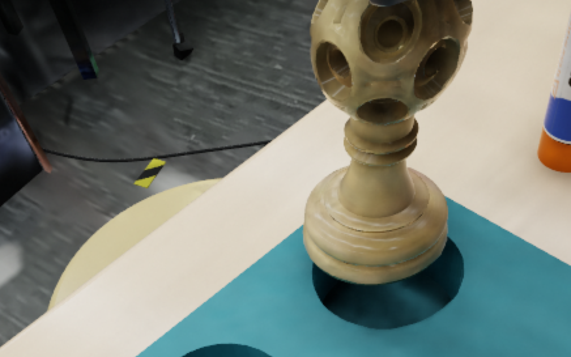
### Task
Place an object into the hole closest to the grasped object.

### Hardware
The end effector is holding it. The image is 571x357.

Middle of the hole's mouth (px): [385, 268]
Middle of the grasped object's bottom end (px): [373, 235]
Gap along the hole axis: 0.69 cm
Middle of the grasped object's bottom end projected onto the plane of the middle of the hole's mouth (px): [373, 256]
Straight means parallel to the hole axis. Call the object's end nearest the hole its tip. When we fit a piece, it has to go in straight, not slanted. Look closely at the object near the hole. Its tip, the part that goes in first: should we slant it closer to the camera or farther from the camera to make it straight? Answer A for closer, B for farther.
B
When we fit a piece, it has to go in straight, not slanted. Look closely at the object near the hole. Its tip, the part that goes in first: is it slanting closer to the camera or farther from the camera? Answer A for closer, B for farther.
A
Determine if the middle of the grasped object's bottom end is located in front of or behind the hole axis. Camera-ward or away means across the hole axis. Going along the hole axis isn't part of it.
Behind
